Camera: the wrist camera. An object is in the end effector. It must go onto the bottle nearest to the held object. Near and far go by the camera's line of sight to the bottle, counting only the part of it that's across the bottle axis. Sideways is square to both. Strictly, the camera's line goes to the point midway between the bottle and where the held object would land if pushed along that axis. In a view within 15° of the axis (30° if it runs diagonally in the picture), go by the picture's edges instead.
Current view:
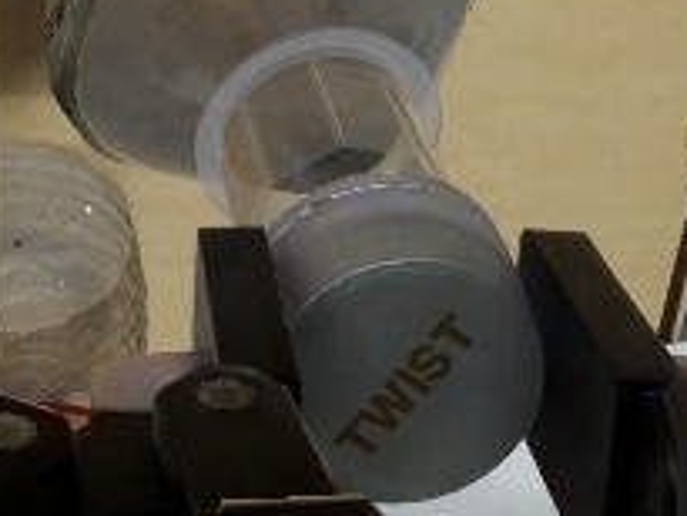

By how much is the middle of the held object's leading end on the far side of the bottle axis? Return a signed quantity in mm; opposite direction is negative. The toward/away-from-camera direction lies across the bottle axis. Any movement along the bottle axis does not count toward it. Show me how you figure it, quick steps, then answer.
Leading end at (374, 294), bottle at (351, 228)
Gap along the axis ≈ 5.9 mm
Pushed straight on, it lands at (363, 264)
Its miss has a component of 37.6 px away from the camera
Scale that way ≈ 6.6 px/mm
Offset = 37.6 / 6.6 = 5.7 mm
So: 5.7
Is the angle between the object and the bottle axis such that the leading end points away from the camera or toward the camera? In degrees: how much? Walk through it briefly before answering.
If it were straight, the object would be seen about 40° from end-on
It's seen about 28° from end-on
Its tail end leans 40 - 28 = 12° toward the camera, so its leading end points away from the camera
So: 12 degrees away
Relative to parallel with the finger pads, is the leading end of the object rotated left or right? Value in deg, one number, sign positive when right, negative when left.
0
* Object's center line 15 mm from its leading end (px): (397, 356)
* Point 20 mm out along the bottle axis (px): (391, 336)
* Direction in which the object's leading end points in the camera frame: [-0.02, -0.33, 0.94]
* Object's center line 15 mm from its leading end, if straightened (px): (406, 379)
